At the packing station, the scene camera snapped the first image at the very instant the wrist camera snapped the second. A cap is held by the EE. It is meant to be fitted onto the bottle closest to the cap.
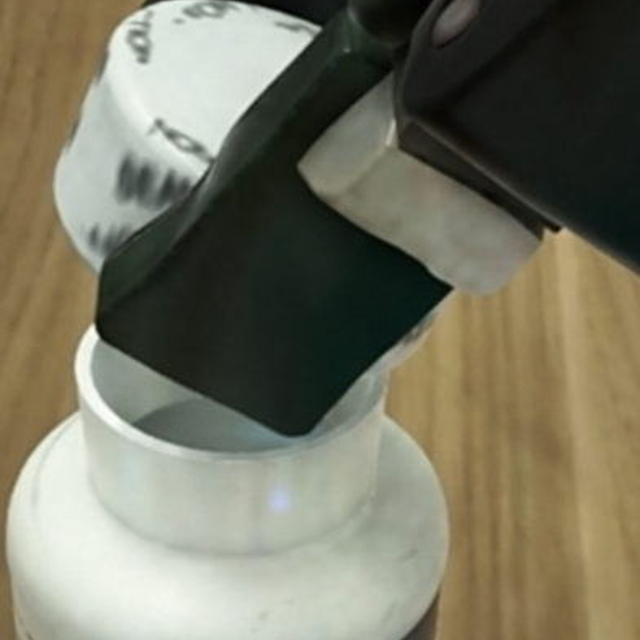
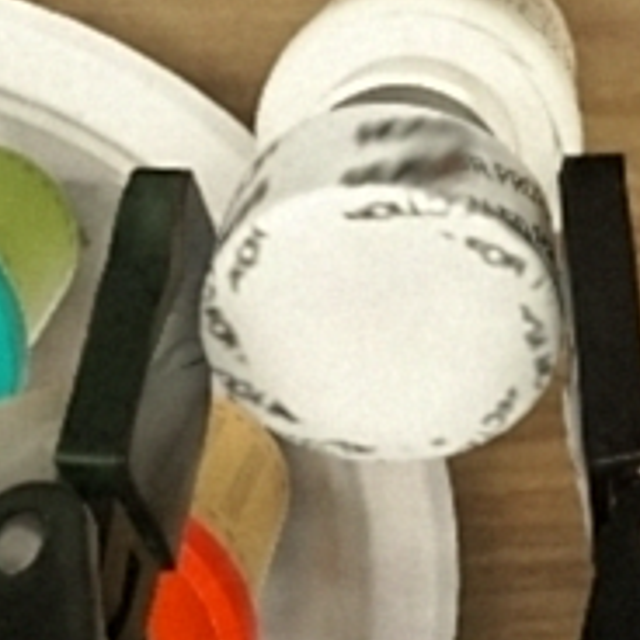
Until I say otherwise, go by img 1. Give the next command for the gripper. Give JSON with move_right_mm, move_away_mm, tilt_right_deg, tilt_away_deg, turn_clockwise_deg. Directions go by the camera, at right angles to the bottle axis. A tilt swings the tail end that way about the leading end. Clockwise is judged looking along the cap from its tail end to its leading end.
{"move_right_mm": -0.6, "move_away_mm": 0.1, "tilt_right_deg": -21, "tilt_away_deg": -1, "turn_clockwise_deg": 0}
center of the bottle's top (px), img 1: (235, 363)
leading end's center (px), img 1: (243, 258)
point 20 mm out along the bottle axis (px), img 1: (237, 202)
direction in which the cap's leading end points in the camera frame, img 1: [-0.52, 0.71, 0.47]
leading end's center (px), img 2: (389, 231)
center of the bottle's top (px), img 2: (401, 193)
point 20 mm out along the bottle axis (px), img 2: (384, 244)
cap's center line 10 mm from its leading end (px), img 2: (384, 289)
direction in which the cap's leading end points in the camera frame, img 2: [0.03, -0.50, 0.87]
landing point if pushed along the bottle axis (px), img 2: (401, 197)
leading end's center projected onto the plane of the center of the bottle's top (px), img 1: (242, 363)
